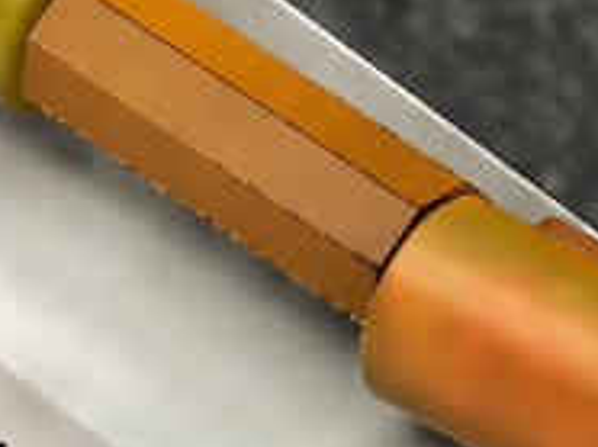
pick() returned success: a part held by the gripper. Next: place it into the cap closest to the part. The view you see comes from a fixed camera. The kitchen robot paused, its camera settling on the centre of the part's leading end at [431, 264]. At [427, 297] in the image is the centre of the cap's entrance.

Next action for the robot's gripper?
Swing the part's back end 5° down in the image, pivoting on its leading end. Shift the part 2.2 mm down in the image and 2.6 mm toward the camera. Then guide it straight in.
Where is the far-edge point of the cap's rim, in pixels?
[467, 318]
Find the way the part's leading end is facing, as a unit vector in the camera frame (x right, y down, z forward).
[0.71, 0.46, -0.53]
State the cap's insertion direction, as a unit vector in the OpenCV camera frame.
[0.76, 0.39, -0.52]
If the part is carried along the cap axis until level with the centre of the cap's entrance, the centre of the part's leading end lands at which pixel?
[455, 277]
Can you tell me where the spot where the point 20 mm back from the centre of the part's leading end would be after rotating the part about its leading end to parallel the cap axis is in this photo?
[218, 151]
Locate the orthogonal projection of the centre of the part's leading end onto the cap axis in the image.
[402, 284]
